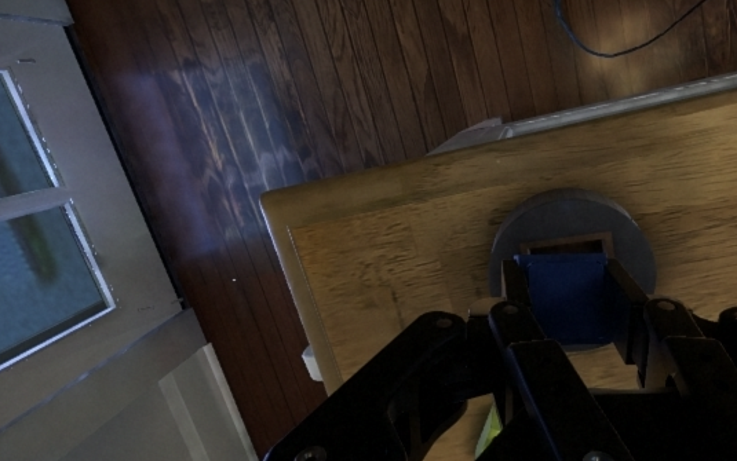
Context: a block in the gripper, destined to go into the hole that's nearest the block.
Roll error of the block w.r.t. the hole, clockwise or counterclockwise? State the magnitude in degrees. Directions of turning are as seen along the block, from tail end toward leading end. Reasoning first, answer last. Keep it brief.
Across its leading end, its midline runs from [553, 254] to [556, 335]
Matched to the hole, that would run from [547, 254] to [562, 335]
So it's rolled about 8° clockwise
Answer: 8° clockwise

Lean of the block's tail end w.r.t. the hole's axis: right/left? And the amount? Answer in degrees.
10° right

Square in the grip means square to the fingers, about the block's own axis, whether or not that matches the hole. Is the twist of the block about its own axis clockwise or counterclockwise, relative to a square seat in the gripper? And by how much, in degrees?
1° counterclockwise

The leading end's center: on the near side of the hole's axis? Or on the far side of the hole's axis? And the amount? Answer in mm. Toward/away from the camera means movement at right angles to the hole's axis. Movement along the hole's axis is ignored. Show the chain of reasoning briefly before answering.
Leading end at [554, 294], hole at [570, 279]
Gap along the axis ≈ 19.1 mm
Pushed straight in, it lands at [552, 274]
Its miss has a component of 7.1 px to the near side
Scale that way ≈ 2.12 px/mm
Offset = 7.1 / 2.12 = 3.3 mm
Answer: 3.3 mm to the near side

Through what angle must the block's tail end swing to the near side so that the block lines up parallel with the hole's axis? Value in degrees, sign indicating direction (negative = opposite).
-20

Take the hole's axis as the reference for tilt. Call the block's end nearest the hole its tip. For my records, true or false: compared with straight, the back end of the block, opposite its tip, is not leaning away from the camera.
True
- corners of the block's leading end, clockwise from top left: [513, 255], [592, 253], [596, 334], [516, 336]
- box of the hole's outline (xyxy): [527, 238, 613, 317]
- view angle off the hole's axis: 25°
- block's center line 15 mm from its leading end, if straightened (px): [557, 313]
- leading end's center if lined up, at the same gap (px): [574, 299]
